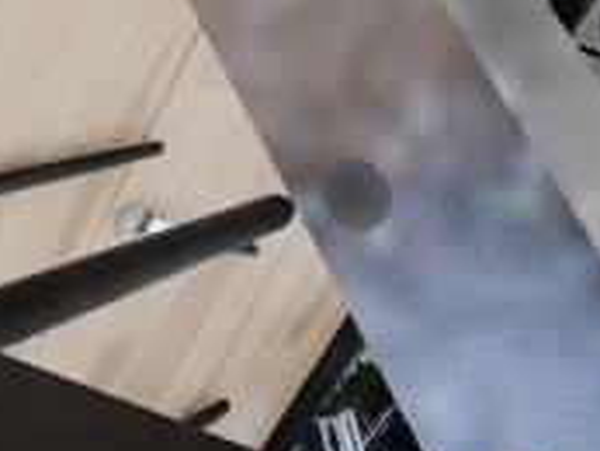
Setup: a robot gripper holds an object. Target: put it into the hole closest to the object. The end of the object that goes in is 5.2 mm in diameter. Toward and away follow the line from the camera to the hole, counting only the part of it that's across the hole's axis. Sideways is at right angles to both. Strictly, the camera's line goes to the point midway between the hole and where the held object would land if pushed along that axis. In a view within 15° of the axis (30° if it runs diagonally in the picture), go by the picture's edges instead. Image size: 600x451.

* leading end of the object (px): (285, 207)
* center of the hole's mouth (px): (355, 195)
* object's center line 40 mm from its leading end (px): (96, 281)
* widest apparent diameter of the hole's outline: 78 px
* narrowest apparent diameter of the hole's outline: 66 px
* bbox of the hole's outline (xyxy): [322, 157, 390, 232]
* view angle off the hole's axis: 28.4 degrees
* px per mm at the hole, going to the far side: 6.6
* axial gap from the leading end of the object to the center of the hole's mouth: 3.0 mm
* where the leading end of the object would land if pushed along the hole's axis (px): (296, 203)
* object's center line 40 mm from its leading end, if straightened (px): (95, 273)
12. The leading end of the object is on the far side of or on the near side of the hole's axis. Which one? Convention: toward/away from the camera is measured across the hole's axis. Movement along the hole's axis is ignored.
far side
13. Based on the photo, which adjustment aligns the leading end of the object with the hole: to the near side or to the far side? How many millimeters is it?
near side, 9.3 mm
